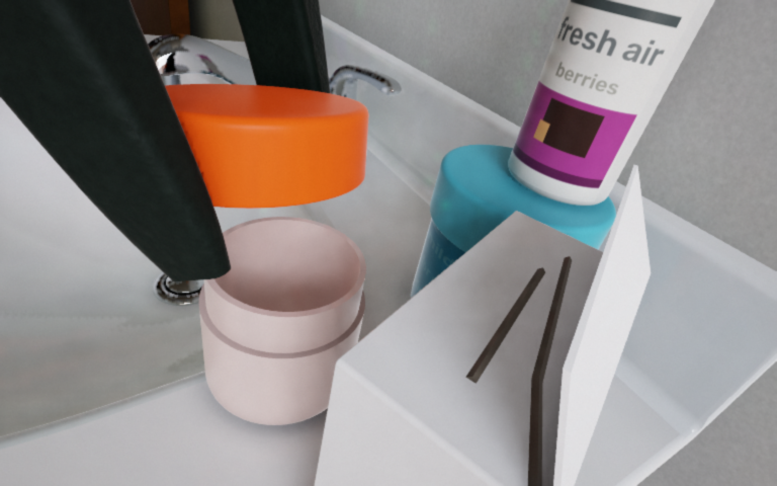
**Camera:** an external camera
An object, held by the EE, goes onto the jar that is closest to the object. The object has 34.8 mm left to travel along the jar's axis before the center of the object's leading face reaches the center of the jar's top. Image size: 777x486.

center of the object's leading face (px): (257, 169)
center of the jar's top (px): (288, 259)
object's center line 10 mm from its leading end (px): (255, 129)
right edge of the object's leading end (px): (363, 171)
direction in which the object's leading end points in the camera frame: [-0.08, 0.90, 0.43]
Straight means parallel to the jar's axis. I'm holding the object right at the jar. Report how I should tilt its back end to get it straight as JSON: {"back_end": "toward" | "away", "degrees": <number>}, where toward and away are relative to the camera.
{"back_end": "toward", "degrees": 11}
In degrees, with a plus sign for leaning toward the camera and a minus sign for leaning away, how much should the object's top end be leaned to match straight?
+11°
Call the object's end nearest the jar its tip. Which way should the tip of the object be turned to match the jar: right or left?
Left
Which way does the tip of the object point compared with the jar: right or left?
Right
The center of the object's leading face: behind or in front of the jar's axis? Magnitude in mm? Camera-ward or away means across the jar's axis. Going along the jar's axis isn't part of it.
in front, 7.3 mm
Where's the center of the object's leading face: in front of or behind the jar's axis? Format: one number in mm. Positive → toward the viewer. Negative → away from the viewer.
7.3
